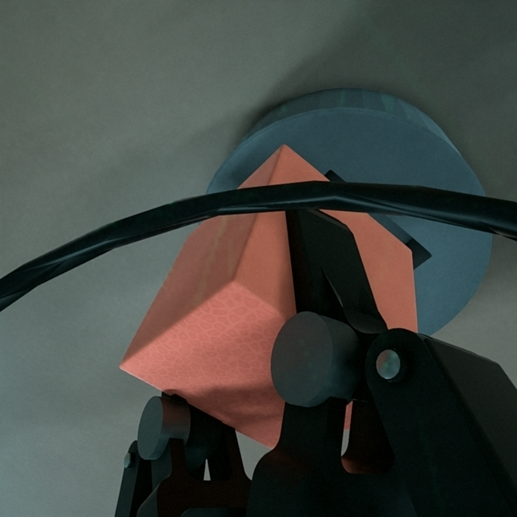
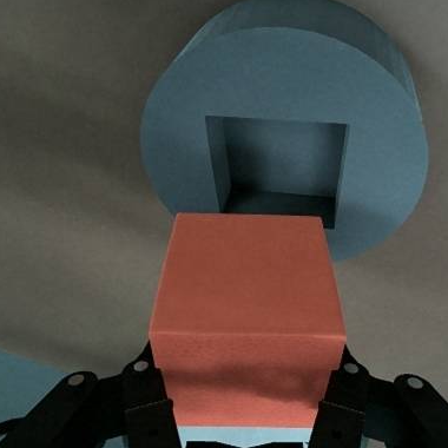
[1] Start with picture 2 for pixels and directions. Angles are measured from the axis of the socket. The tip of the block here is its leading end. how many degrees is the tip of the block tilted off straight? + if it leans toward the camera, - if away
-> -8.1°
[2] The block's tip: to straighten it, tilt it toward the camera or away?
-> Toward, by 8.1°.
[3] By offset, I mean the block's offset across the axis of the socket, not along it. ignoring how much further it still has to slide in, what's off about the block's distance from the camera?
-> it's too far
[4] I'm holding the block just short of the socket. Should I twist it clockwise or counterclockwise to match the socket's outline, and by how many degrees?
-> Counterclockwise, 3.4 degrees.
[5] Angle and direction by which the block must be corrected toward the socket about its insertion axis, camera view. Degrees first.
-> 3.4° counterclockwise
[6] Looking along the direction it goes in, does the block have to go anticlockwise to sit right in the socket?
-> Yes
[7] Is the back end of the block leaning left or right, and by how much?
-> Right, 9.3°
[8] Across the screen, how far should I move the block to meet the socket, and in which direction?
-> 2.7 mm to the right
